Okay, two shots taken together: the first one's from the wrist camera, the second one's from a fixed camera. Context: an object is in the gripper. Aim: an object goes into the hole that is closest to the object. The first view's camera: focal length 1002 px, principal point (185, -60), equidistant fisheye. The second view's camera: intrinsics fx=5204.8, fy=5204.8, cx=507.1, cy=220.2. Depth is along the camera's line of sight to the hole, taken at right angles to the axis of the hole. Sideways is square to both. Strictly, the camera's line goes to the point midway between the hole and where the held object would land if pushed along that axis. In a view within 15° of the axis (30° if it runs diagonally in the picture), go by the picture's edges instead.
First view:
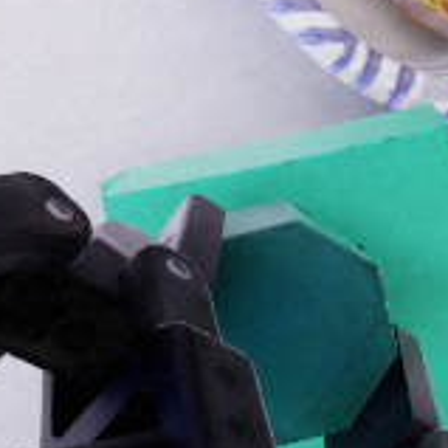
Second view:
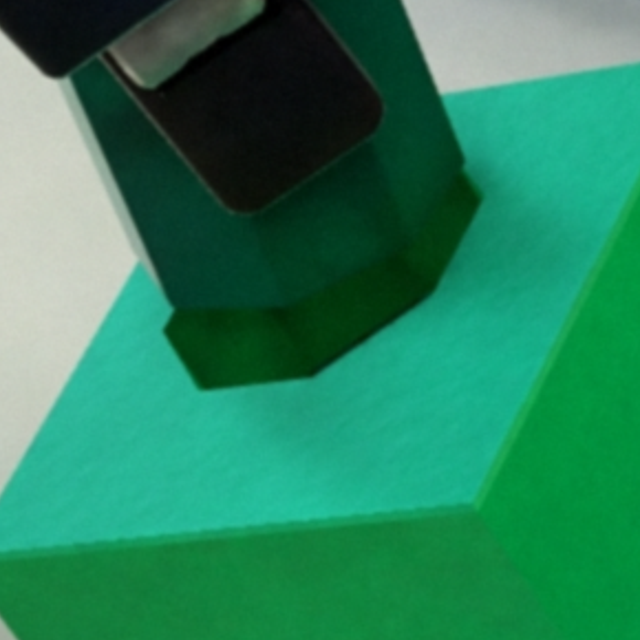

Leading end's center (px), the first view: (265, 297)
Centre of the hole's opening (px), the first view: (276, 302)
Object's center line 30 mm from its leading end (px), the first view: (275, 328)
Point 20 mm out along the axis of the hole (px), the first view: (271, 333)
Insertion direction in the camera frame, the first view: [0.14, 0.04, 0.99]
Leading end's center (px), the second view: (299, 208)
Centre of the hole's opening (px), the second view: (322, 264)
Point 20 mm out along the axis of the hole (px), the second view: (238, 141)
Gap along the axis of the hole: 6 mm
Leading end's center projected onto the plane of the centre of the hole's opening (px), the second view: (324, 245)
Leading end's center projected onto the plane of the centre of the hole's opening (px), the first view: (267, 288)
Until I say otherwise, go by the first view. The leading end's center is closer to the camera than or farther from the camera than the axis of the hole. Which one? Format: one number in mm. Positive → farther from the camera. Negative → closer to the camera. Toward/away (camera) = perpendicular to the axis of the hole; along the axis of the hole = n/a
-3
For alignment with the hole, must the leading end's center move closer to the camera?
No
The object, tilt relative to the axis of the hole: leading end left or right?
Left
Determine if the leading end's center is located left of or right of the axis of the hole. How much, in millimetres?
Left, 3 mm
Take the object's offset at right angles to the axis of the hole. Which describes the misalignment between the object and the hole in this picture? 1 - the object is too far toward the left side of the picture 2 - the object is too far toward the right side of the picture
1
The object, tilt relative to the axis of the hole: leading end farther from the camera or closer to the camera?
Farther
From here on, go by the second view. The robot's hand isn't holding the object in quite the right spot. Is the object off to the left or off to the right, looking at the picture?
It's off to the right.
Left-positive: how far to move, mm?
2 mm
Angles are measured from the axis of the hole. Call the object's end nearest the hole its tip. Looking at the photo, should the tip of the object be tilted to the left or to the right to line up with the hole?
To the right.
